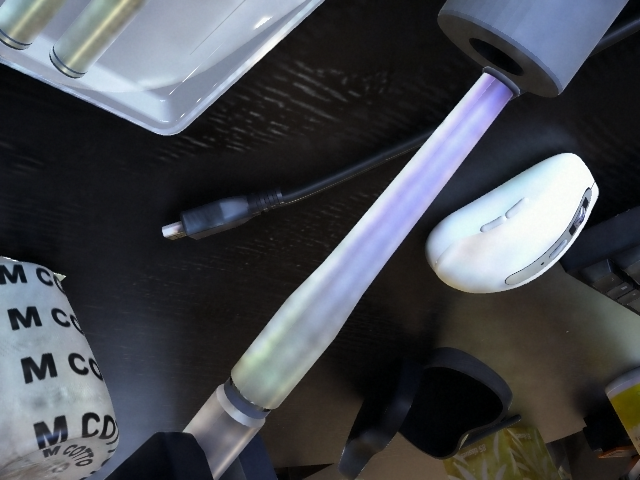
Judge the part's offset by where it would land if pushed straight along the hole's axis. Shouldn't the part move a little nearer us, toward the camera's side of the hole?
No

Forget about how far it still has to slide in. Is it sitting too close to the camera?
Yes

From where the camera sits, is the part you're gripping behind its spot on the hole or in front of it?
In front

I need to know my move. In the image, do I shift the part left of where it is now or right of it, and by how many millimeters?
Left of it, 2.6 mm

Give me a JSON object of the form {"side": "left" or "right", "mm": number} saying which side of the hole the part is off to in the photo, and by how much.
{"side": "right", "mm": 2.6}

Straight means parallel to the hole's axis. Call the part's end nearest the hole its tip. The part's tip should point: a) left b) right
a

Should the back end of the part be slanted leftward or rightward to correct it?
It should be slanted rightward.

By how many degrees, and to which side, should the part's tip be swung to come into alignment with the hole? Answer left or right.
3.9 degrees, left
